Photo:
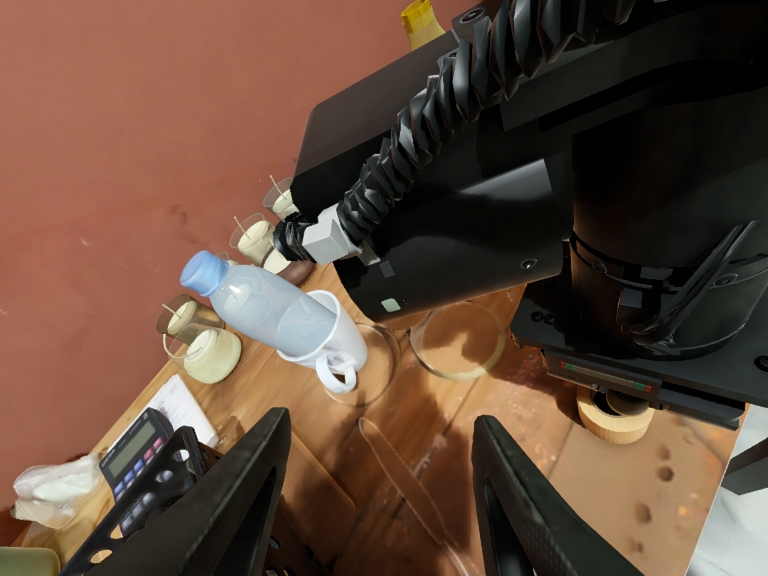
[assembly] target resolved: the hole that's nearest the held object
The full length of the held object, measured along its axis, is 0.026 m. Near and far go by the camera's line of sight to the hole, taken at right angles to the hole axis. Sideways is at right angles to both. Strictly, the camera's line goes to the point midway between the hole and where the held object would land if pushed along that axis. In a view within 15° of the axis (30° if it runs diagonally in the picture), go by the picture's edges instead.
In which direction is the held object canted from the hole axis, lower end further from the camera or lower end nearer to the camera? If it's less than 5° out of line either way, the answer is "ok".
nearer
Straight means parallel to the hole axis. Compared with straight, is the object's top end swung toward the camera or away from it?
The top end is swung away from the camera.
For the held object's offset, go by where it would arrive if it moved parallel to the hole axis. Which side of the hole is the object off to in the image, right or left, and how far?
Right, 7.2 mm
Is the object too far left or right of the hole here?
right
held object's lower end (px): (626,400)
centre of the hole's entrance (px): (613,397)
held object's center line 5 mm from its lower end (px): (627,397)
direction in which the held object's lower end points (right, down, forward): [0.40, 0.65, 0.65]
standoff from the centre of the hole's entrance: 2.7 mm
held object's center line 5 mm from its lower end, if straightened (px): (627,398)
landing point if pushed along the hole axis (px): (626,401)
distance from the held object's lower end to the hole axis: 7.2 mm
